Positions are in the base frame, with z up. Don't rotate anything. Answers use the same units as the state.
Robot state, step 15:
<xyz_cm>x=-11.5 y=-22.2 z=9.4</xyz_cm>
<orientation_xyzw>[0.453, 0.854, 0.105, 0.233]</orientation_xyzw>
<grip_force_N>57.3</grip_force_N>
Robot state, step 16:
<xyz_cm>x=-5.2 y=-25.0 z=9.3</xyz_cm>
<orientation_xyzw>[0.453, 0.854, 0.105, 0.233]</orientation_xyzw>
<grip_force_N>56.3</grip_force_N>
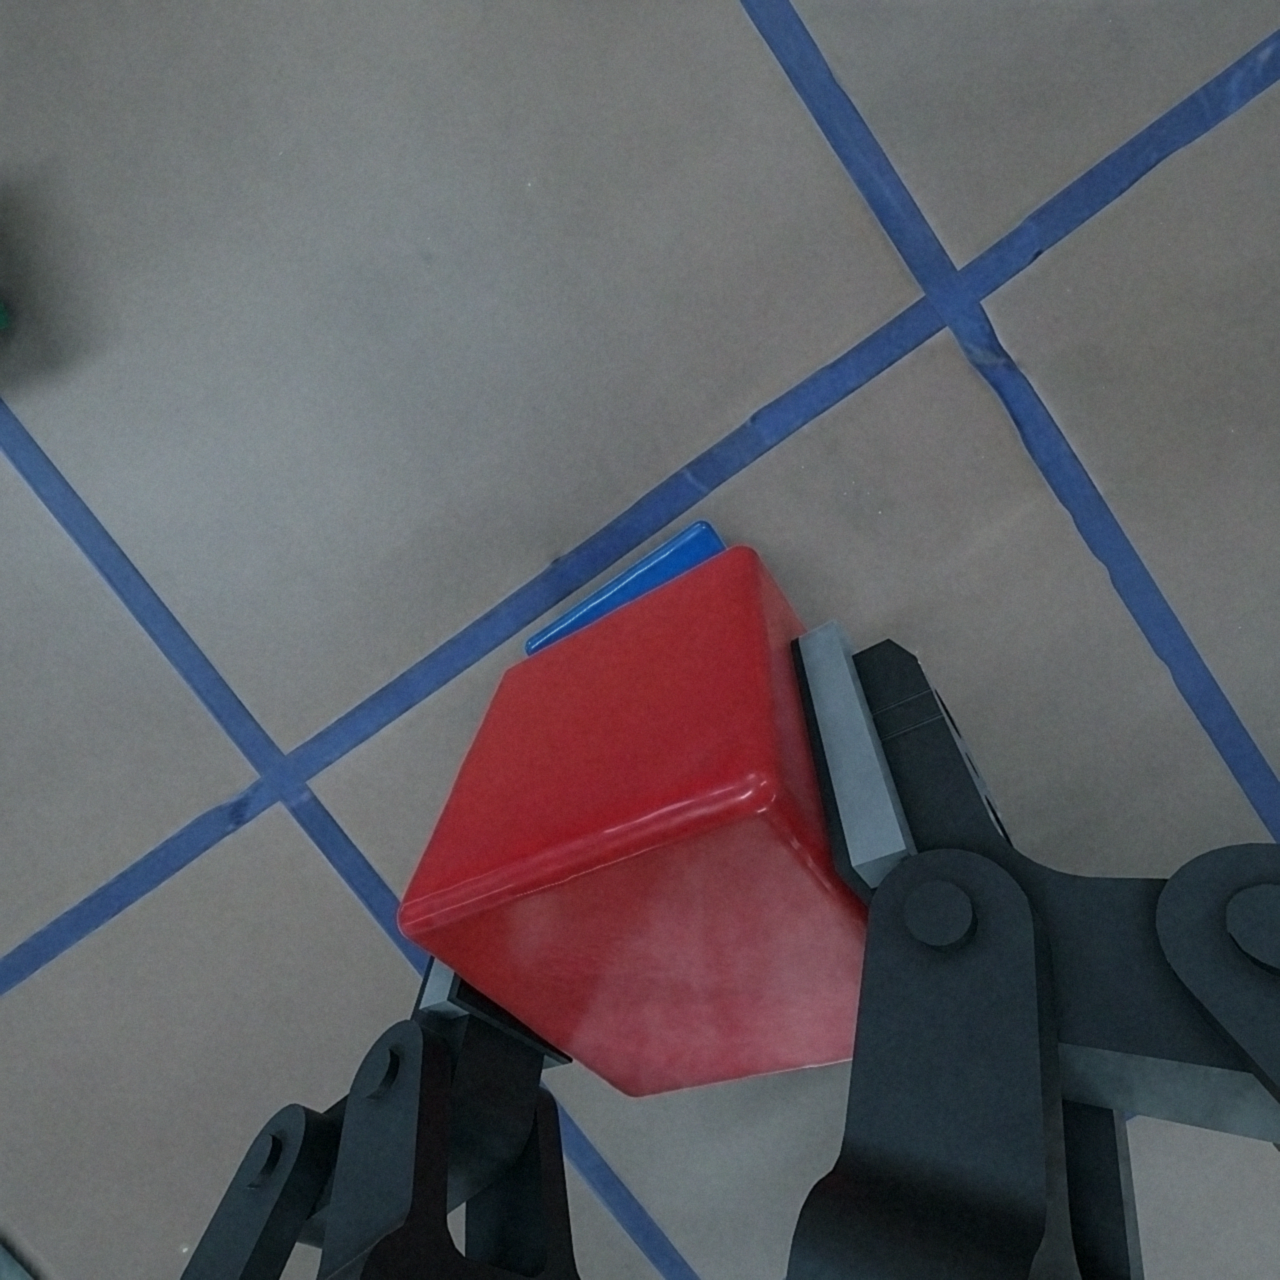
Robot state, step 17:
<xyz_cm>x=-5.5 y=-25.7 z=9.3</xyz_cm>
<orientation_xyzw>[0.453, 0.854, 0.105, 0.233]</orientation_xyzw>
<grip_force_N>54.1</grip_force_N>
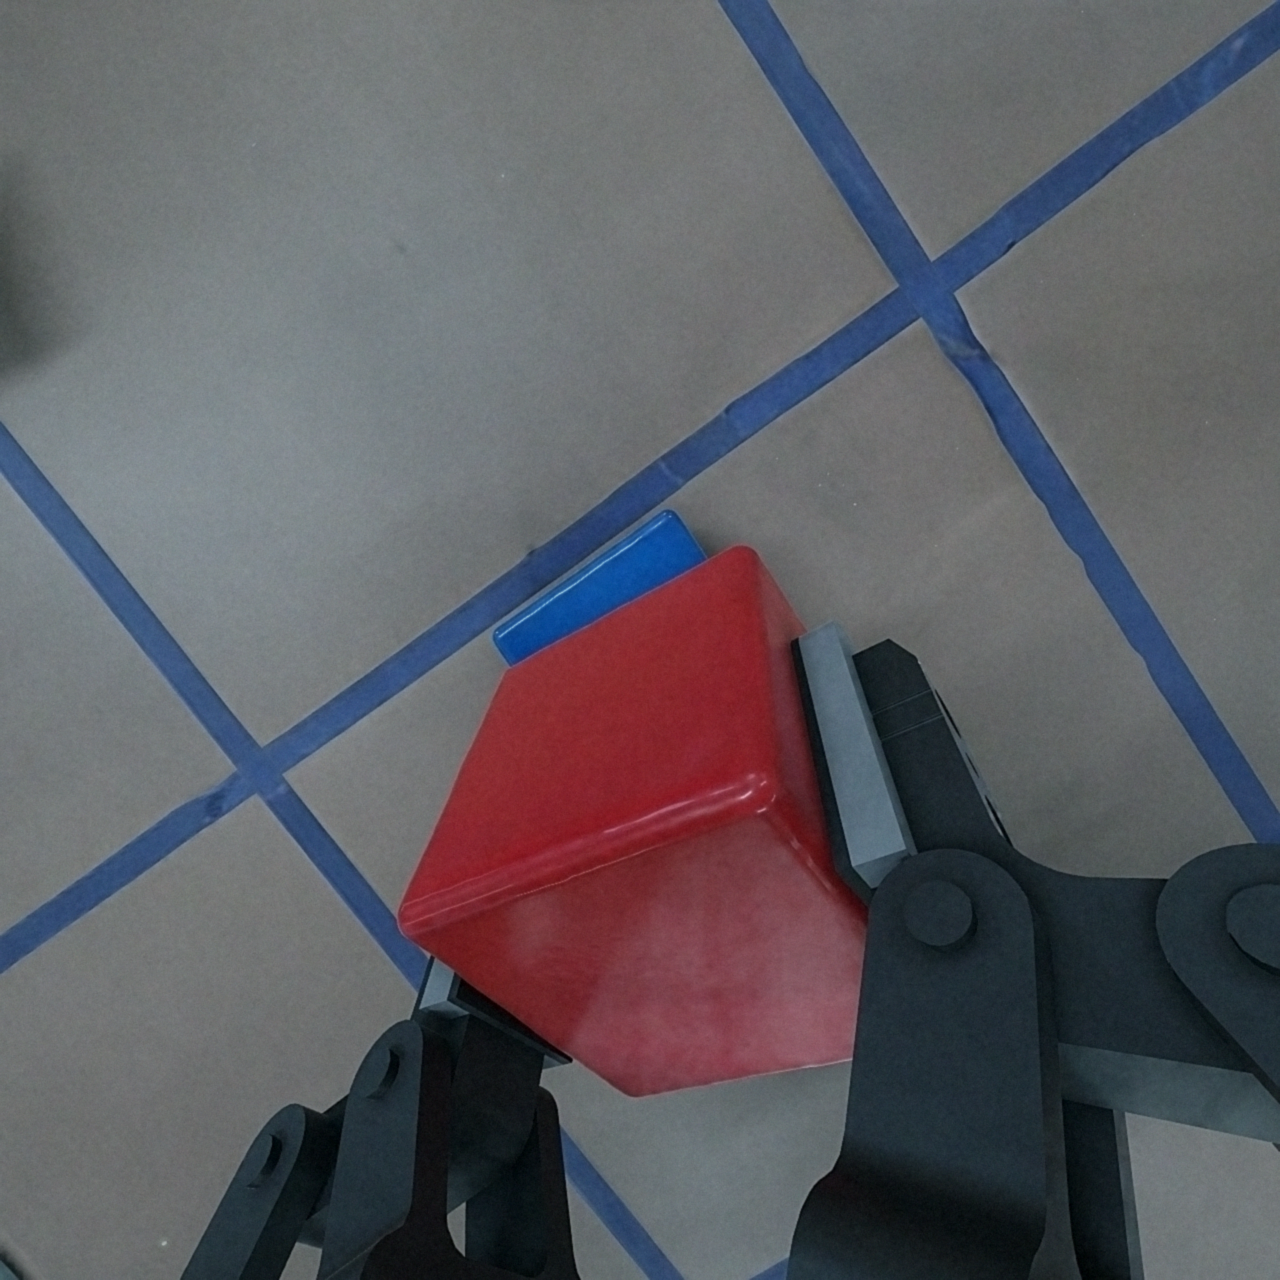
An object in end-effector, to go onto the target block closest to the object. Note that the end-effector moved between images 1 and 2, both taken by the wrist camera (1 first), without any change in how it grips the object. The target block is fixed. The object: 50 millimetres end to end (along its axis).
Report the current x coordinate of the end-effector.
-5.5 cm
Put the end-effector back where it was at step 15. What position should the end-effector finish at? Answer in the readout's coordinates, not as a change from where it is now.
x=-11.5 y=-22.2 z=9.4
